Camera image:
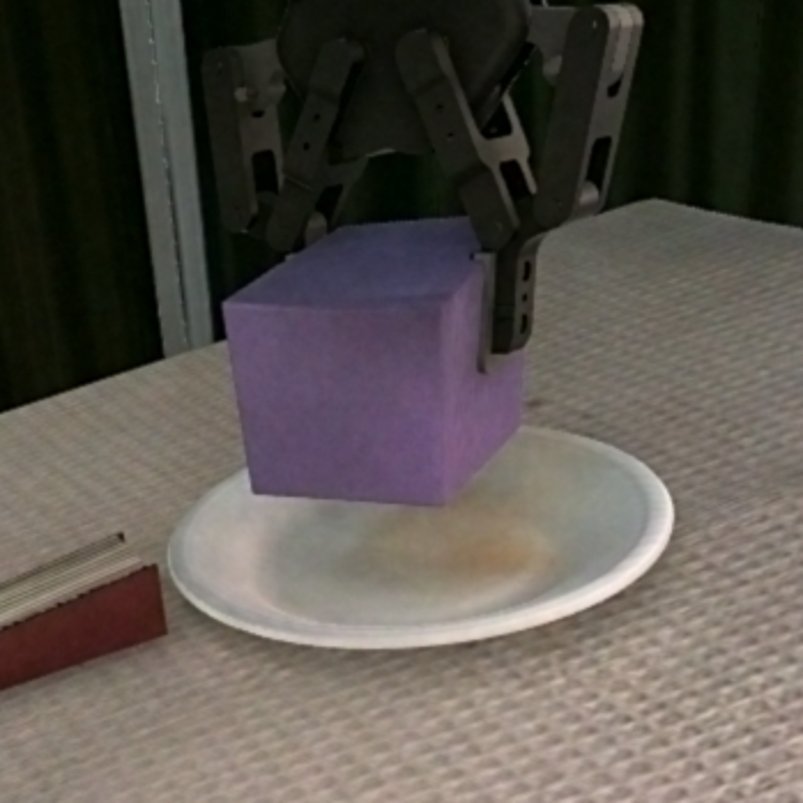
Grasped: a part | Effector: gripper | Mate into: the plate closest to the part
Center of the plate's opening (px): (401, 521)
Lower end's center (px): (388, 460)
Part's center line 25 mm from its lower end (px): (382, 394)
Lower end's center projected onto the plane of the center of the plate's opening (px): (391, 534)

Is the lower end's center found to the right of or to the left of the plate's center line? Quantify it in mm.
3.4 mm left

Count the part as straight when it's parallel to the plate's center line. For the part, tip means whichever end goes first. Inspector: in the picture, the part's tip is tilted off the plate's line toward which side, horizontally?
Right

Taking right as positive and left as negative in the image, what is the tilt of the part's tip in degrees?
2.0°

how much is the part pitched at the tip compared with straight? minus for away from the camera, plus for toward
-2.5°

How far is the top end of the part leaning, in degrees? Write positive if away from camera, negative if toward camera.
-2.5°

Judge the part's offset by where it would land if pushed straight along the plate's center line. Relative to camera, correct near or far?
Far
